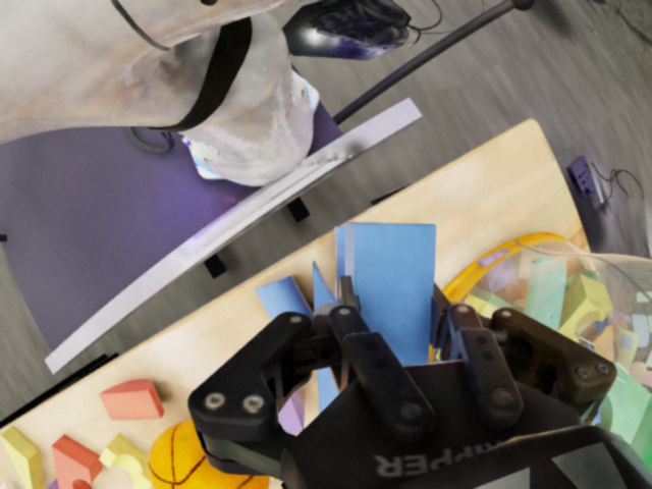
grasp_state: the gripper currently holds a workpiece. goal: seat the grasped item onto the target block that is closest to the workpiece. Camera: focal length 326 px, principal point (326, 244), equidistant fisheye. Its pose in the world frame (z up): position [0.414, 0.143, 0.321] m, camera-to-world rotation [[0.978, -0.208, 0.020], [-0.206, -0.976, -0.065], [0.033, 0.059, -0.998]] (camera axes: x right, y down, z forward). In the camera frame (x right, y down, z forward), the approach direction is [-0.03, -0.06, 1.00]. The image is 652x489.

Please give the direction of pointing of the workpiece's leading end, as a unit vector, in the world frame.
[0.04, 0.00, -1.00]
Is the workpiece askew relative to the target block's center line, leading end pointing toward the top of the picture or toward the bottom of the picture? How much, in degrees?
1° up
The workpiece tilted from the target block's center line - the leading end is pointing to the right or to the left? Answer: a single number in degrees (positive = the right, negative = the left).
2
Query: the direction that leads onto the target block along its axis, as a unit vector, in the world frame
[0.00, 0.00, -1.00]
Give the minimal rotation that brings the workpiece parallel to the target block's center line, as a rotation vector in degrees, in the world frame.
[0, 2, 0]
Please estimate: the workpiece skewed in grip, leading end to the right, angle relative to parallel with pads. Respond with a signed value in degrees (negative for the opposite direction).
1
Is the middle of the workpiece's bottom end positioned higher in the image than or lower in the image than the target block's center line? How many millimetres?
3.0 mm higher
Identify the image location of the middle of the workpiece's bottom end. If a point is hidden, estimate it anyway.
(372, 278)
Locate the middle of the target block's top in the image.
(357, 268)
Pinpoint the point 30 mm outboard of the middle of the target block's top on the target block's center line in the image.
(362, 273)
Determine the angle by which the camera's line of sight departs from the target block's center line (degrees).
11
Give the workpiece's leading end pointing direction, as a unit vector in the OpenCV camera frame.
[0.00, -0.07, 1.00]
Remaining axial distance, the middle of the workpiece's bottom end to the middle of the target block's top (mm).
Can't tell exactly when looking along the axis: probably 64 to 94 mm. A look from the side would settle it.
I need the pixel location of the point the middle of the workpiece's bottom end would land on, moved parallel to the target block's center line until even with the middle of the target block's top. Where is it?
(358, 265)
